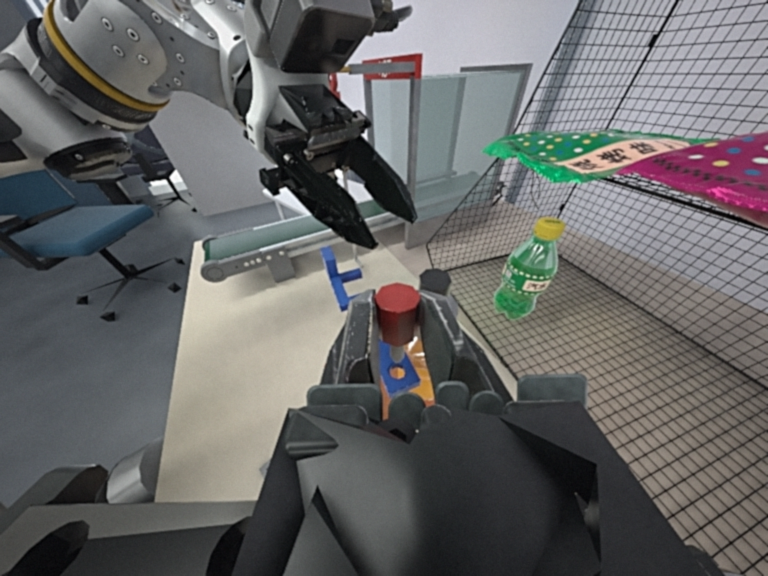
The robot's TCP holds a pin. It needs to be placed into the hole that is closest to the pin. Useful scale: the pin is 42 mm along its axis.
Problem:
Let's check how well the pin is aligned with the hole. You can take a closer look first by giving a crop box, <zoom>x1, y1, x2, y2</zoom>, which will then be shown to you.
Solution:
<zoom>350, 310, 450, 410</zoom>
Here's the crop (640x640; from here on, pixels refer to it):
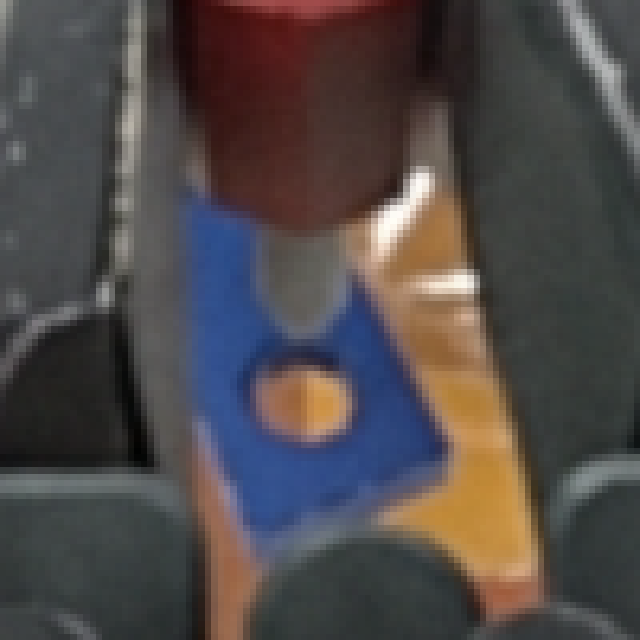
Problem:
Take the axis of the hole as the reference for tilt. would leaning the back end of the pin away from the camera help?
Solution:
no
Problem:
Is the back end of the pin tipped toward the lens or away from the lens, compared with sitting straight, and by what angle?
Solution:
Away from the lens, 5°
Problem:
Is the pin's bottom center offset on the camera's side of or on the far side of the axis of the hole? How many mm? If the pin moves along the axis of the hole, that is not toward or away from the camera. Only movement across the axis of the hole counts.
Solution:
Camera's side, 0.1 mm
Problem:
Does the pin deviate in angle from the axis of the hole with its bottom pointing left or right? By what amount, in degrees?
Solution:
0°
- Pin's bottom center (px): [302, 316]
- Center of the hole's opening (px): [303, 384]
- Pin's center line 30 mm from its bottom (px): [303, 48]
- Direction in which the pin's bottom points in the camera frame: [0.03, 0.78, 0.62]
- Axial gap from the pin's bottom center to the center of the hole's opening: 11.1 mm
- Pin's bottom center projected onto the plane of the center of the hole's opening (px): [301, 386]
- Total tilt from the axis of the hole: 5°
